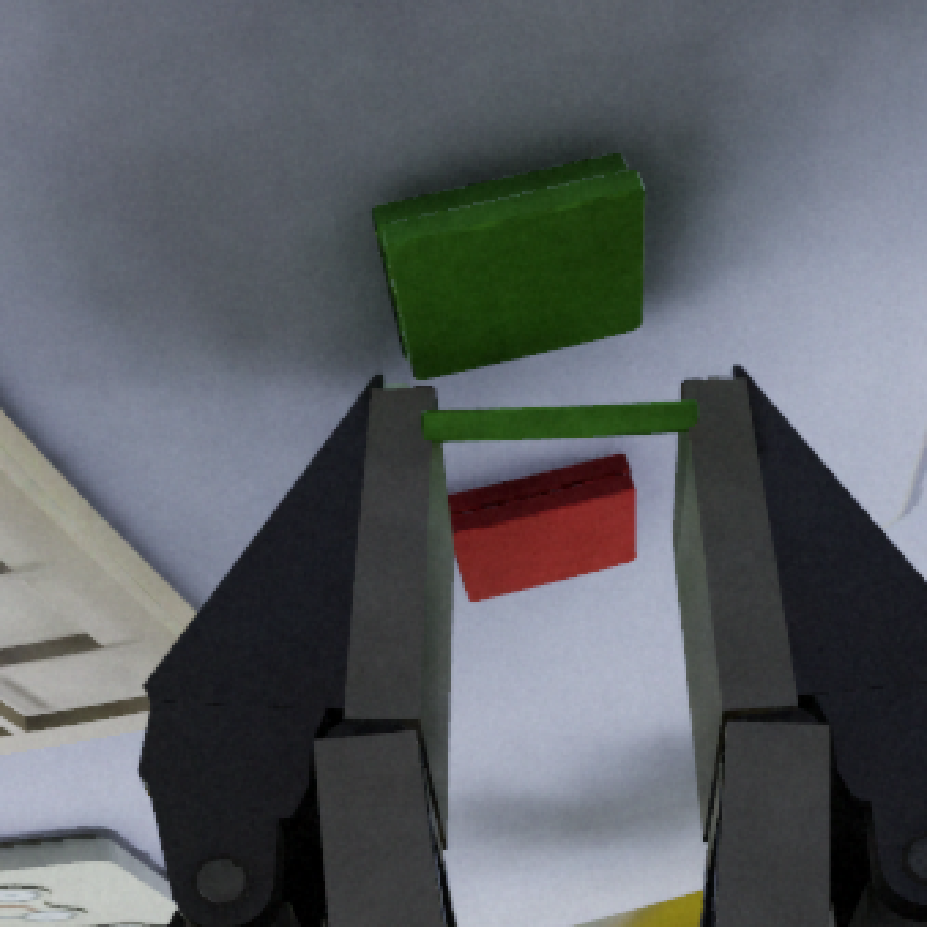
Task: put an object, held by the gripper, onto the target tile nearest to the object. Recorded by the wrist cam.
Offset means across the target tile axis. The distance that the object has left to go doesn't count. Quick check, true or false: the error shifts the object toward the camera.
False
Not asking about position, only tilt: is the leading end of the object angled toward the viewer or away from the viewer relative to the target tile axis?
toward
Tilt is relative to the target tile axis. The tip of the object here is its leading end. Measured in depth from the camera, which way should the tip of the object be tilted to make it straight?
Away from the camera
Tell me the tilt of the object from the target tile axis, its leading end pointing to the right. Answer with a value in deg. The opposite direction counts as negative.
15
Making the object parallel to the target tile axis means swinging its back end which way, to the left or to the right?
right
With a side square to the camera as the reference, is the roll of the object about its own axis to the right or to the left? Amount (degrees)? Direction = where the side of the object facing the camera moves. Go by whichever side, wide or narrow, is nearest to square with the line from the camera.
right, 2°
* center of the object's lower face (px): (556, 407)
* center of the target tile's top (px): (524, 293)
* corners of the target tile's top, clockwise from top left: (383, 246), (648, 187), (644, 330), (413, 384)
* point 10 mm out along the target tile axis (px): (548, 374)
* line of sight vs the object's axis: 89°
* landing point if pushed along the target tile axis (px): (530, 321)
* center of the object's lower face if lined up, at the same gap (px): (551, 381)
